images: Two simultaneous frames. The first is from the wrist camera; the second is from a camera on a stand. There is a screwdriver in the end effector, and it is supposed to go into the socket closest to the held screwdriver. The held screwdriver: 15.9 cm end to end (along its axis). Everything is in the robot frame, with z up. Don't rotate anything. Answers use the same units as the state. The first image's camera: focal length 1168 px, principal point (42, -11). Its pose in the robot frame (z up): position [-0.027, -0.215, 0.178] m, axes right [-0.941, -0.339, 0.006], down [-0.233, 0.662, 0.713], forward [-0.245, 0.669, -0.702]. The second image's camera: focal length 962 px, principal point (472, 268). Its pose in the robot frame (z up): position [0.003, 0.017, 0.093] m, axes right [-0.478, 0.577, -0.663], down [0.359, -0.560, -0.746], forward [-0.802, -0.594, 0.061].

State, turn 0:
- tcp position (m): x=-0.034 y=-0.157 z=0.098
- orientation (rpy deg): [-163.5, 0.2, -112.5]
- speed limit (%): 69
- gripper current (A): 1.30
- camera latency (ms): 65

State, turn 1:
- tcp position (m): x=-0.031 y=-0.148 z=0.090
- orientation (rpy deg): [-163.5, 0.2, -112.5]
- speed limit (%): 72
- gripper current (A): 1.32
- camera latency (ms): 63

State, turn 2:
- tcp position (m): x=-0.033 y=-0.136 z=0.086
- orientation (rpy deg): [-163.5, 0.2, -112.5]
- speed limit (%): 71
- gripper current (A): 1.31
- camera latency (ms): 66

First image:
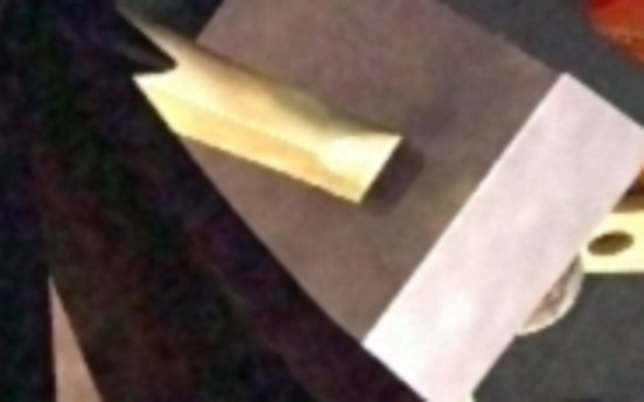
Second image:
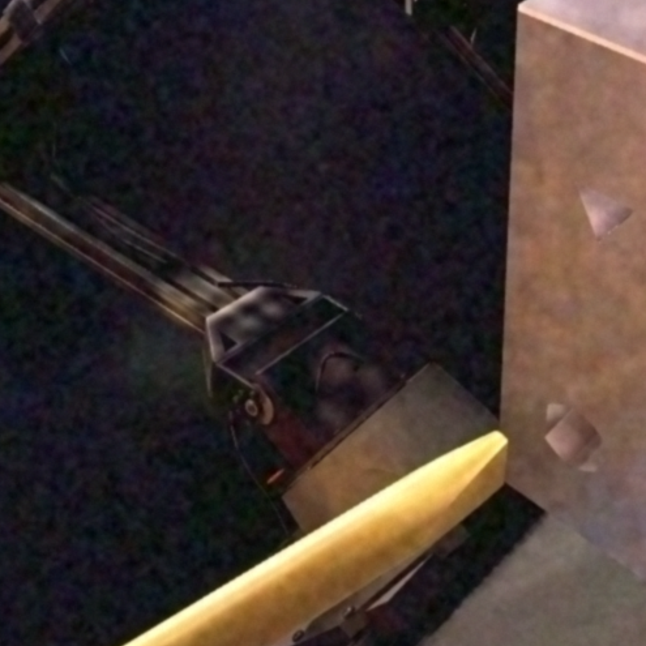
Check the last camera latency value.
66 ms
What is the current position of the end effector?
x=-0.033 y=-0.136 z=0.086
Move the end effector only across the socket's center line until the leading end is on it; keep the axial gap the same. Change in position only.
x=0.002 y=0.004 z=-0.006
